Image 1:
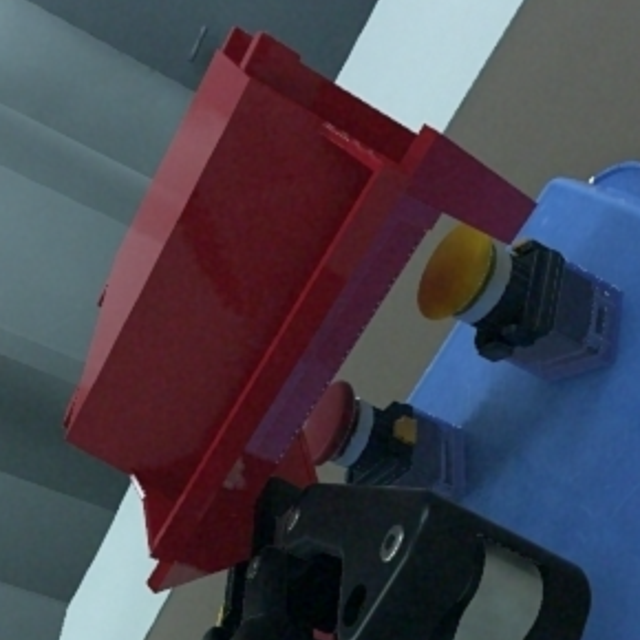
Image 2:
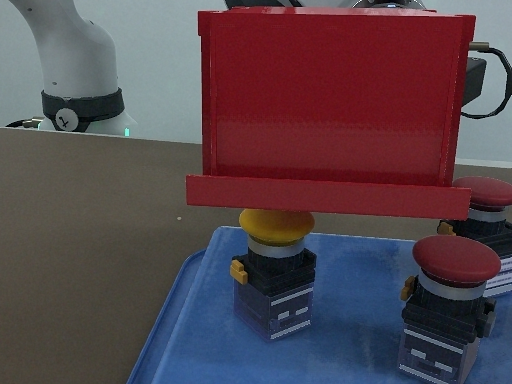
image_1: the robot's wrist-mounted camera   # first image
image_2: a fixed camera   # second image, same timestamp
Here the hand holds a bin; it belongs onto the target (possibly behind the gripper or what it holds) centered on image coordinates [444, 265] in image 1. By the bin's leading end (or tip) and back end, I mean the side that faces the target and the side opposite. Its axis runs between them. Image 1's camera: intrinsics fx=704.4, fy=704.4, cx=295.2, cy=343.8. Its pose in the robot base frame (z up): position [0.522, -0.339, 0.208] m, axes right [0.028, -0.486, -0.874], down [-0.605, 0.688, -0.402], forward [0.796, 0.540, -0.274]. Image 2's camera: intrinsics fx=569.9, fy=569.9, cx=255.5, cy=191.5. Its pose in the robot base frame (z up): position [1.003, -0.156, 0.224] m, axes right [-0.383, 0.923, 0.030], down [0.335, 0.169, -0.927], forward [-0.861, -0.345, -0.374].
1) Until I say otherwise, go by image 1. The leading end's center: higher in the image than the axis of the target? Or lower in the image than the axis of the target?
lower
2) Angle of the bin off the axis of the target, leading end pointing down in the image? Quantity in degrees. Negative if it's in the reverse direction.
1
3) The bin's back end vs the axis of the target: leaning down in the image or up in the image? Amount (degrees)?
up, 1 degree
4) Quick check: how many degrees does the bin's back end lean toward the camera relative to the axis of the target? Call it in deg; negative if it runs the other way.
3
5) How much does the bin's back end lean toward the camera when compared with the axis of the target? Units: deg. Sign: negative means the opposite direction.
3
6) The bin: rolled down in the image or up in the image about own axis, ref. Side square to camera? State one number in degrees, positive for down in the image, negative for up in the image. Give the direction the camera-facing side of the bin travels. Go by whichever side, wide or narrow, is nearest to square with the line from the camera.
12
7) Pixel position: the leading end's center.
[354, 293]
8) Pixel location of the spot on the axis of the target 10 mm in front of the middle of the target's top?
[421, 253]
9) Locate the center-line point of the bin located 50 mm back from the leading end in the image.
[229, 229]
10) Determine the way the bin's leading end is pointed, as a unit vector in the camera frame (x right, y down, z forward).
[0.86, 0.40, 0.33]
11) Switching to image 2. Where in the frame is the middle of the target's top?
[277, 213]
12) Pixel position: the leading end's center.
[324, 163]
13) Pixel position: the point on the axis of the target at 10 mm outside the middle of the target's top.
[278, 195]
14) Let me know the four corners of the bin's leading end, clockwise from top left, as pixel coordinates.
[238, 129], [415, 136], [467, 221], [186, 205]
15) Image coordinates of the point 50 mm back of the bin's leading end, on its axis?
[329, 65]
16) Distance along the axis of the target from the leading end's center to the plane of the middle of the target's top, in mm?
26.6 mm
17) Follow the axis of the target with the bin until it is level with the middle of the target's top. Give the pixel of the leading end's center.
[320, 211]
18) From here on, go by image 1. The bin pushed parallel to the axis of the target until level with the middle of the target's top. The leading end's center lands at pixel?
[416, 324]
